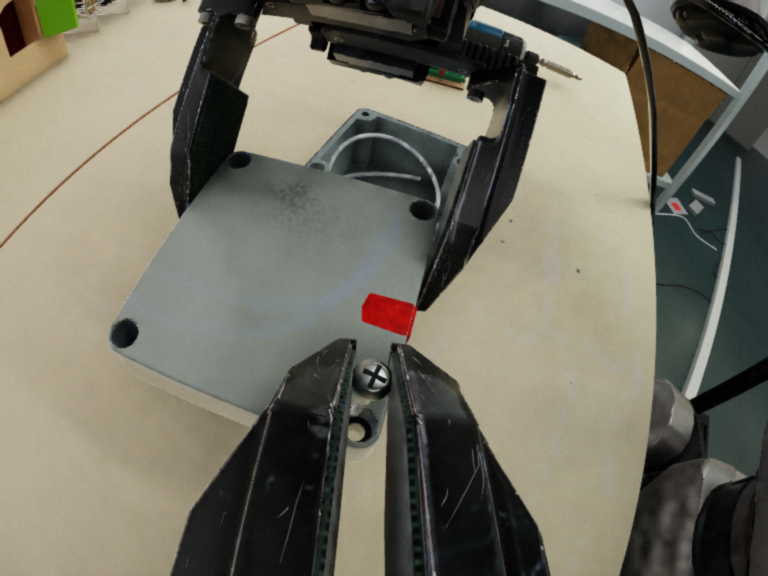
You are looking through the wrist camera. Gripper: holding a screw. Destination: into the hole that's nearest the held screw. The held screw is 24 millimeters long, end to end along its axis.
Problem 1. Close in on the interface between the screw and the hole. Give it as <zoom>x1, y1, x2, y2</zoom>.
<zoom>290, 350, 410, 470</zoom>
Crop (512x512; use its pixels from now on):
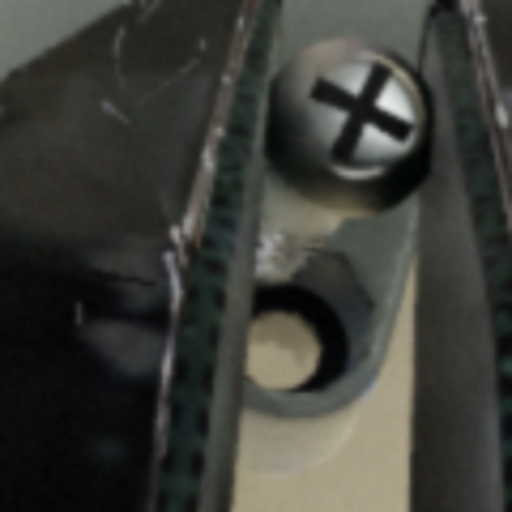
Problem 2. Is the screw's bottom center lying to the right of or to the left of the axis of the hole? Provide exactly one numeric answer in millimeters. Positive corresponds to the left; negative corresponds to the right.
2
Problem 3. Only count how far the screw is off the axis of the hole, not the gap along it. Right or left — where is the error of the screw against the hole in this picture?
Left
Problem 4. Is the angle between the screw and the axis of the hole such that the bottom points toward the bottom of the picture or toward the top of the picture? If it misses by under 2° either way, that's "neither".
neither
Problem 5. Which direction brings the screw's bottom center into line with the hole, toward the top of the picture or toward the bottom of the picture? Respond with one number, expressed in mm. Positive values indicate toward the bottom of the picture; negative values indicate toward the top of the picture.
3
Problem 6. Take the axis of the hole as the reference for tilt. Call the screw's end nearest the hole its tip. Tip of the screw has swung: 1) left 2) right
1
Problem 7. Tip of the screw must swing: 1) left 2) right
2
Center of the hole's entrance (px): (291, 316)
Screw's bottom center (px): (262, 252)
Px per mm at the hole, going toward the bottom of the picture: 18.5
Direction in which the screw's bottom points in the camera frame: [-0.23, 0.50, 0.83]
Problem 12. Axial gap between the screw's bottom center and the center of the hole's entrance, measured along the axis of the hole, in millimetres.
Can't tell exactly when looking along the axis: about 0 to 11 mm. A side view would settle it.
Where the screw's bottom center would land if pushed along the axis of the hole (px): (259, 259)
